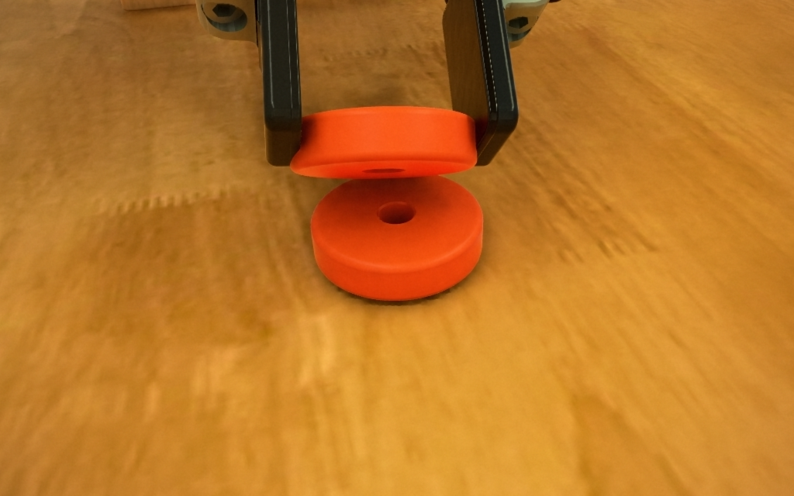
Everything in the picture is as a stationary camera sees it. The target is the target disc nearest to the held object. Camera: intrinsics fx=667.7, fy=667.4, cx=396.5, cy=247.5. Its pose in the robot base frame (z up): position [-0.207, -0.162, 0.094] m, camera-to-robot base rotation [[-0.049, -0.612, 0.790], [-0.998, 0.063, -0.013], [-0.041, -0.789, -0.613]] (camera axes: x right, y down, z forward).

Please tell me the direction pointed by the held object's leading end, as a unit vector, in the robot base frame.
[-0.60, 0.03, -0.80]
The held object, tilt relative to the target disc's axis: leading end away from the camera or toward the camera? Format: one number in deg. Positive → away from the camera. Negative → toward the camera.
-37
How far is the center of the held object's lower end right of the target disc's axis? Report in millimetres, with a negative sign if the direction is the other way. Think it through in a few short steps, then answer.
Leading end at (383, 170), target disc at (396, 212)
Gap along the axis ≈ 12.5 mm
Pushed straight on, it lands at (386, 221)
Its miss has a component of 10.0 px left
Scale that way ≈ 4.64 px/mm
Offset = 10.0 / 4.64 = 2.2 mm
So: -2.2
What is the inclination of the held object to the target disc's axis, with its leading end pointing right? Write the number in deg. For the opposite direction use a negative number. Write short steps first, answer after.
Leading end at (383, 170)
10 mm back along its center line: (382, 121)
If it were straight, that would be at (381, 126)
The difference has a component of 1.4 px right
At about 5.06 px/mm, that's 1.4 / 5.06 = 0.3 mm
Its tail end leans asin(0.3 / 10) = 2° that way, so its leading end points left
So: -2
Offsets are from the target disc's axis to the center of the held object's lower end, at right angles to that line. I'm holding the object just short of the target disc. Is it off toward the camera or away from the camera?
It's off toward the camera.
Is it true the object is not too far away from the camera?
Yes
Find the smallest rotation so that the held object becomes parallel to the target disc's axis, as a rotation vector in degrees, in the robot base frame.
[-2, -37, 0]
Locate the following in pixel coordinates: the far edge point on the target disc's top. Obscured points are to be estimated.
(393, 167)
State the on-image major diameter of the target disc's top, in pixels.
172 px
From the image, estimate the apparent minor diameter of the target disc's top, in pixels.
99 px
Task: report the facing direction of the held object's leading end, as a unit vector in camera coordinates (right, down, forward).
[0.03, 1.00, 0.02]
